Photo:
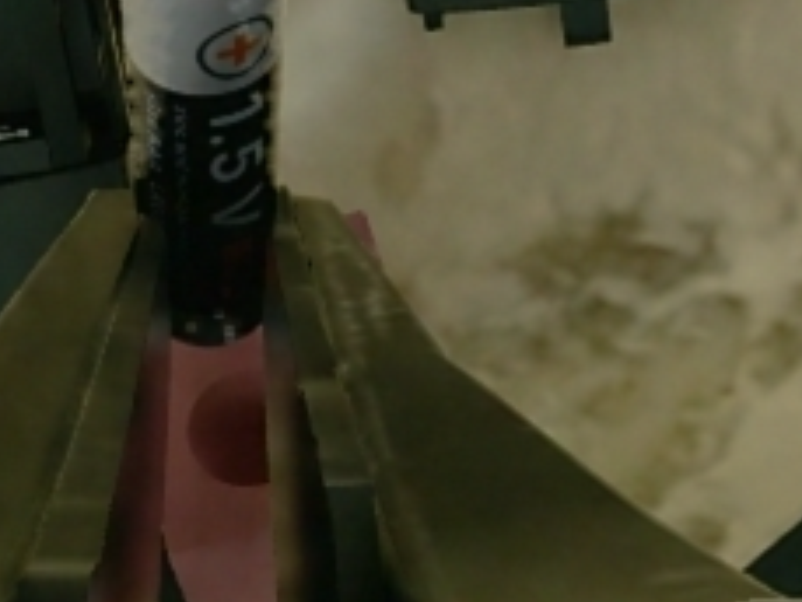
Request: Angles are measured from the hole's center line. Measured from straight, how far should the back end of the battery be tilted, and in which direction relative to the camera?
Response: 3°, away from the camera

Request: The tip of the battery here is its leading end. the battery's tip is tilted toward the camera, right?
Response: no

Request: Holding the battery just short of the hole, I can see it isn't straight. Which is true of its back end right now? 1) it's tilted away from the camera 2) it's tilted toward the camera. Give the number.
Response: 2

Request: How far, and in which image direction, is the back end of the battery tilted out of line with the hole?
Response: 8° to the right

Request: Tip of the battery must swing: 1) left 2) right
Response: 2

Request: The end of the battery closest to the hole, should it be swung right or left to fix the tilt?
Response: It should be swung right.
